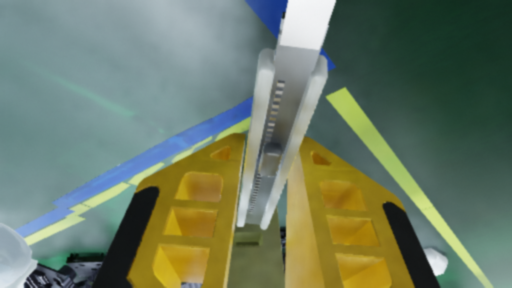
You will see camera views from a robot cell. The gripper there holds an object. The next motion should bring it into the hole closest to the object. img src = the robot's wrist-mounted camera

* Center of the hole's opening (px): (248, 238)
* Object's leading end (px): (252, 222)
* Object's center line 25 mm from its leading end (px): (256, 204)
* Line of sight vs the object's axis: 18°
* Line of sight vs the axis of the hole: 21°
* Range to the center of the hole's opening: 20.4 cm
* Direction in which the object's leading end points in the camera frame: [-0.09, 0.49, 0.87]
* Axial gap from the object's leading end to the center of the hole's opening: 23.2 mm
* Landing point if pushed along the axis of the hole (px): (247, 238)

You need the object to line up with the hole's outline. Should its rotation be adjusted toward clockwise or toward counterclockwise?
It should be adjusted toward counterclockwise.

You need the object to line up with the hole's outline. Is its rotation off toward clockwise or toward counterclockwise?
It's off toward clockwise.

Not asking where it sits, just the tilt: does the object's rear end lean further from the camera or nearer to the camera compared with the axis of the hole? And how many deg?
6° nearer

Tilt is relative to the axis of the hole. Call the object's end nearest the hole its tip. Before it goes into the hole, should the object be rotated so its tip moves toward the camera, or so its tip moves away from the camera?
It should be rotated so its tip moves toward the camera.
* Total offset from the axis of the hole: 0.3 mm
